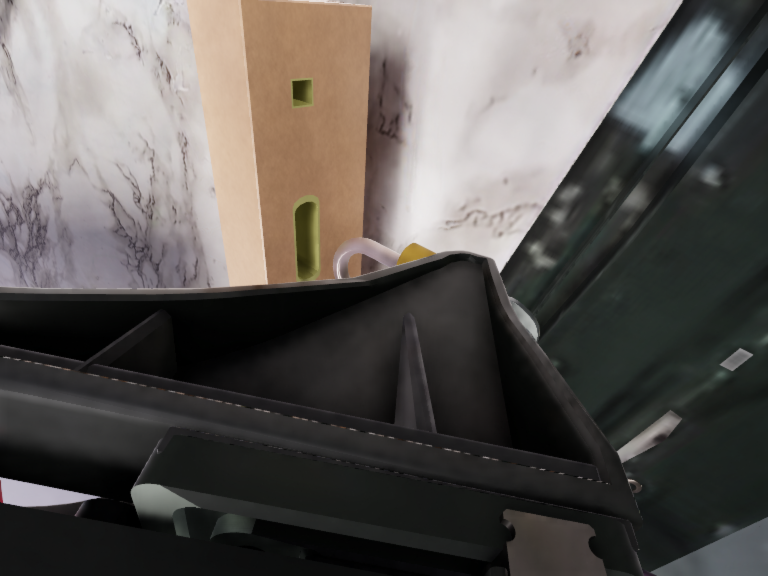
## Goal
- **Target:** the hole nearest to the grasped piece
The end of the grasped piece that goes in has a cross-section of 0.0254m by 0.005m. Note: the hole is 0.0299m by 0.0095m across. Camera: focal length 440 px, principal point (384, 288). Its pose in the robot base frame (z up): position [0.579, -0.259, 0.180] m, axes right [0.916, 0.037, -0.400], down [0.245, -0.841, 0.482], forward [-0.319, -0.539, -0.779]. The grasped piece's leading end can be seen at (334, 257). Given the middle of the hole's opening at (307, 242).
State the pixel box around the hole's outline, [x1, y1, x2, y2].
[294, 201, 318, 279]

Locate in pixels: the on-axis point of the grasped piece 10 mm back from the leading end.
(358, 271)

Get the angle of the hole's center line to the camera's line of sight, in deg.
44°

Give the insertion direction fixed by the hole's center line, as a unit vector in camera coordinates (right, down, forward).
[-0.71, -0.42, 0.56]

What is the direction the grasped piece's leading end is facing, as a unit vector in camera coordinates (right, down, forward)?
[-0.82, -0.46, 0.33]

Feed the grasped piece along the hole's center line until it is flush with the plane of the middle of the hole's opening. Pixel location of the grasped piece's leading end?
(307, 241)

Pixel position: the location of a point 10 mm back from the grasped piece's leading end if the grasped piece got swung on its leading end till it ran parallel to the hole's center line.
(355, 269)

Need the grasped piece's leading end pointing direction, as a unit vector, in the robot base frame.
[-0.97, 0.18, -0.15]

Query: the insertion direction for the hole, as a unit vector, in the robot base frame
[-0.93, 0.03, -0.36]

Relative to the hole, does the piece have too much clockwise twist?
Yes.

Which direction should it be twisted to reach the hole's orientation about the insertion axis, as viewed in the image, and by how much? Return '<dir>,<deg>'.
counterclockwise,2

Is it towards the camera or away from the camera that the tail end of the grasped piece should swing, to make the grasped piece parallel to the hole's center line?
towards

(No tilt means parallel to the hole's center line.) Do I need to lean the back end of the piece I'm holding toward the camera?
Yes.

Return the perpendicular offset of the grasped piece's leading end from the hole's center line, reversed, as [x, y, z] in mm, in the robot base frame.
[-0.1, -0.1, 0.1]

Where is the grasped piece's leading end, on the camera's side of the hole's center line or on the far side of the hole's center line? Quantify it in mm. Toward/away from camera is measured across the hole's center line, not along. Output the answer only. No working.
0 mm

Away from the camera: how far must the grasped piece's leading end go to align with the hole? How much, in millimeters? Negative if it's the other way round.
0
